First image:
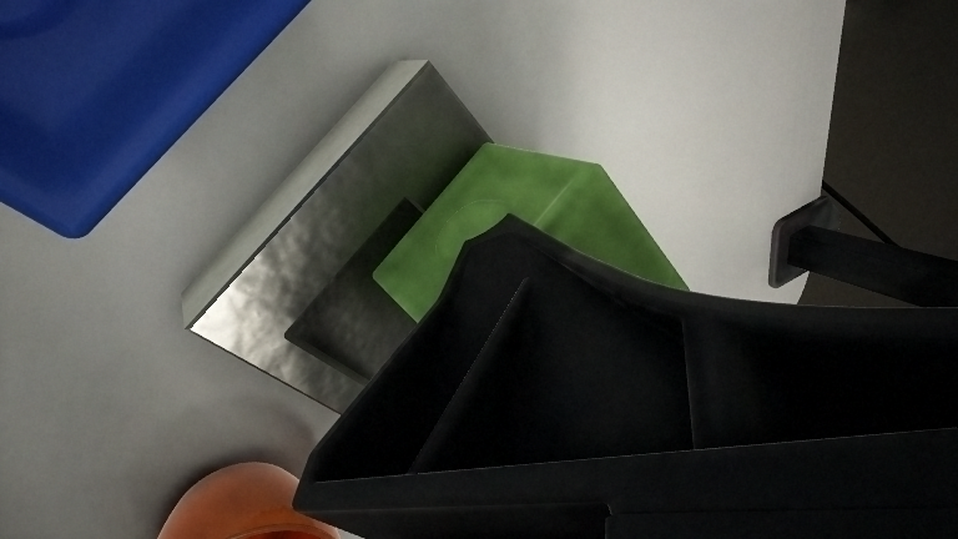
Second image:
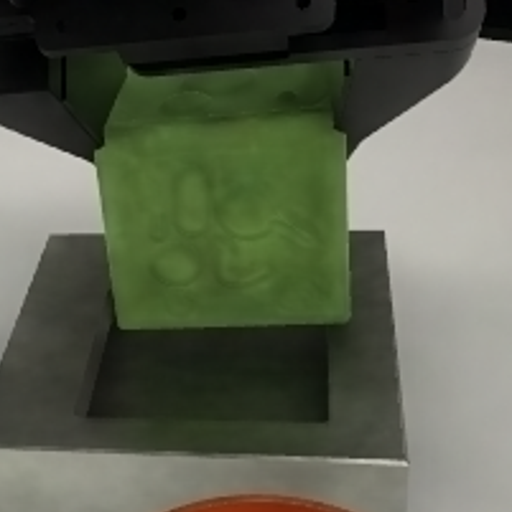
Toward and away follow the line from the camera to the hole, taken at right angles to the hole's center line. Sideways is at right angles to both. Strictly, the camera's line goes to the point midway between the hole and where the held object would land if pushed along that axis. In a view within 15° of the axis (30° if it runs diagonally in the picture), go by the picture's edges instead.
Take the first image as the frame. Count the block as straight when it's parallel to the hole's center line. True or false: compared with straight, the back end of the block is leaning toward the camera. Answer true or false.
true
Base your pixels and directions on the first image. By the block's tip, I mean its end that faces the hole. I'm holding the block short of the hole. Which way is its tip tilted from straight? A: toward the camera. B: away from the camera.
B
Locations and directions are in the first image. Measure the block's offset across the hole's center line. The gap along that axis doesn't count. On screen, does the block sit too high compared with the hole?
Yes
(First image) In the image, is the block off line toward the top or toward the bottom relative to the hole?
Toward the top
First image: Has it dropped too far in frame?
No
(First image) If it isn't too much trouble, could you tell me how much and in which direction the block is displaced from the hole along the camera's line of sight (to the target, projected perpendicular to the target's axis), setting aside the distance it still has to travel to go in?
7 mm away from the camera
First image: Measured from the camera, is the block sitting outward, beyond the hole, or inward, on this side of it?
Outward
